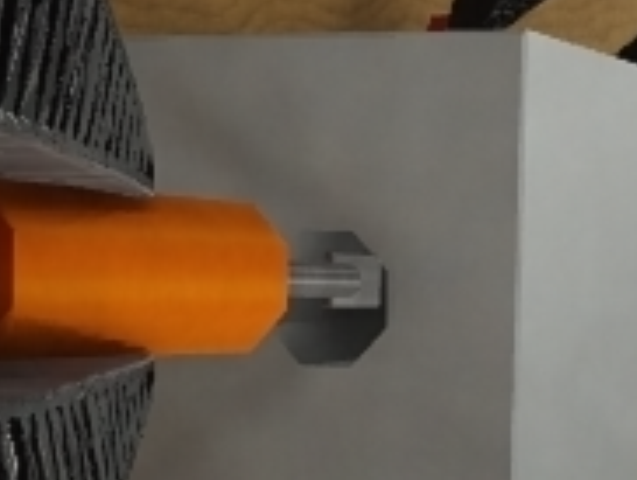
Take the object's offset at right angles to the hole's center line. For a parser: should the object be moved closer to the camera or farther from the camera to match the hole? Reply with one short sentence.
It should be moved farther from the camera.
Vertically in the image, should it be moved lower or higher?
Lower
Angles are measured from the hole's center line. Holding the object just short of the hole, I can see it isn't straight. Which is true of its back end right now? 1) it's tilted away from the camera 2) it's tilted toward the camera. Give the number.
1
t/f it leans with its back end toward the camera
false
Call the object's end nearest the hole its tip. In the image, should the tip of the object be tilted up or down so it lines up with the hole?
up
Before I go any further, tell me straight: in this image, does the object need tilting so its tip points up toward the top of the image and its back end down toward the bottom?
Yes
